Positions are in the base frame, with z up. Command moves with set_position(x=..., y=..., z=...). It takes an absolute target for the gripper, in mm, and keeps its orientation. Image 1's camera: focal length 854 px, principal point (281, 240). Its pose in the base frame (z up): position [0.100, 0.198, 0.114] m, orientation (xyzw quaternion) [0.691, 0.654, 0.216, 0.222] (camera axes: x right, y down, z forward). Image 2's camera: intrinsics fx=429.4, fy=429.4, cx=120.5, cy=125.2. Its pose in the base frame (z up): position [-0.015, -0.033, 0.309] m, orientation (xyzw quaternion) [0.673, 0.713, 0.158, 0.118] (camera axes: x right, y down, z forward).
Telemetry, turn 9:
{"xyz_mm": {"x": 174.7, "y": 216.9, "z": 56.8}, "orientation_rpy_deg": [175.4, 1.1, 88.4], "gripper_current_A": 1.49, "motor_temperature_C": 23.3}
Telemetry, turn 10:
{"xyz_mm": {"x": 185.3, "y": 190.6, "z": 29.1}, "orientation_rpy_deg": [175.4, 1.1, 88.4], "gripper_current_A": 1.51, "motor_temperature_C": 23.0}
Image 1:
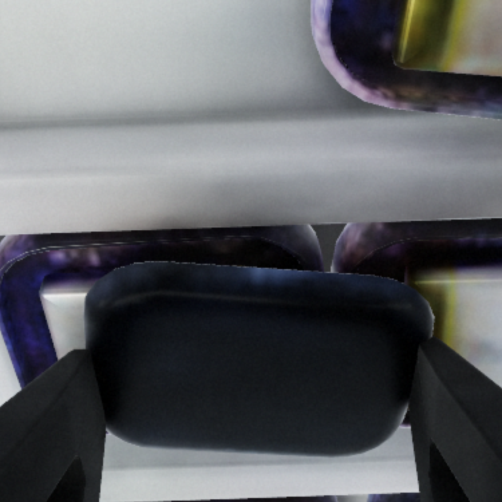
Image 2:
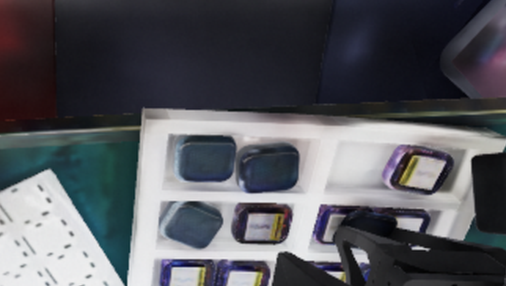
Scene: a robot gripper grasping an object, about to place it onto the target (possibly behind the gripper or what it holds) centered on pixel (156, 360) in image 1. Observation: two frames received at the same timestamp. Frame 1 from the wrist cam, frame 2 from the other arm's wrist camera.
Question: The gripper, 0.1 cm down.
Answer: set_position(x=185.3, y=190.6, z=28.1)
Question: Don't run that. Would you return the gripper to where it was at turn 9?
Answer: set_position(x=174.7, y=216.9, z=56.8)
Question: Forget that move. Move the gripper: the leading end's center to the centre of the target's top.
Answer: set_position(x=187.1, y=176.2, z=25.5)
